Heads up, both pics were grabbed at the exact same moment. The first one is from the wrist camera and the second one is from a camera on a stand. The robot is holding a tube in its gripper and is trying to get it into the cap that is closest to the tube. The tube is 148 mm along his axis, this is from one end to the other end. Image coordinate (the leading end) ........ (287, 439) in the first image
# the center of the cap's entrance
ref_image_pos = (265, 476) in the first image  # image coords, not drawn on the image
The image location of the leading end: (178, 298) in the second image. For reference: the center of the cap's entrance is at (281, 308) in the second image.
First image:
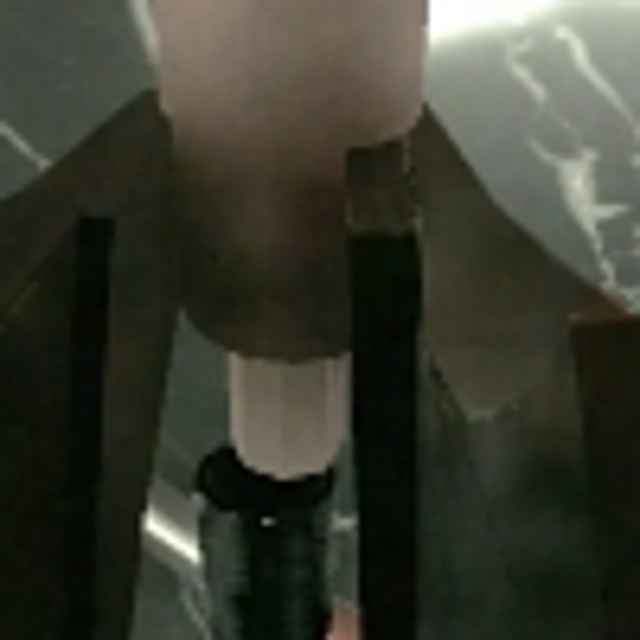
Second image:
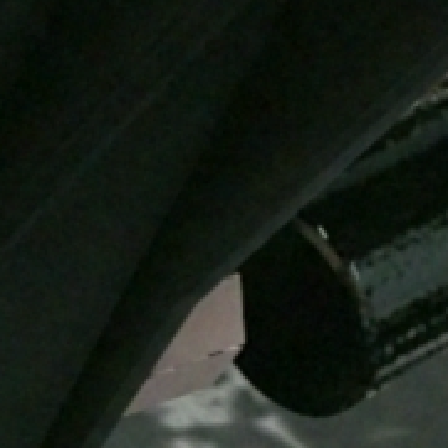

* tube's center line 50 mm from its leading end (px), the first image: (289, 82)
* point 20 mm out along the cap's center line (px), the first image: (264, 340)
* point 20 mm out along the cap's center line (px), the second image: (80, 418)
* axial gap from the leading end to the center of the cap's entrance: 8.0 mm
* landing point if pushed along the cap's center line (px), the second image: (257, 256)
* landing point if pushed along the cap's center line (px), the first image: (287, 491)
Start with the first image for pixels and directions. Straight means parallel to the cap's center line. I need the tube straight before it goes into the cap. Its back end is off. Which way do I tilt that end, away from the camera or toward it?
Away from the camera.
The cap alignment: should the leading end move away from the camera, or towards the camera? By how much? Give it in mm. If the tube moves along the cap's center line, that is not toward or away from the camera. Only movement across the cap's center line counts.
away, 3.2 mm
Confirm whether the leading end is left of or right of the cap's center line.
right
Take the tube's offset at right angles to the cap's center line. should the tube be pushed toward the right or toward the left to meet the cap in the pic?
toward the left
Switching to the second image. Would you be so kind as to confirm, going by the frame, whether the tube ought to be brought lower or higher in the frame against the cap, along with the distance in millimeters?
Lower, 4.1 mm
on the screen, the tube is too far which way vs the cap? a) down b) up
b
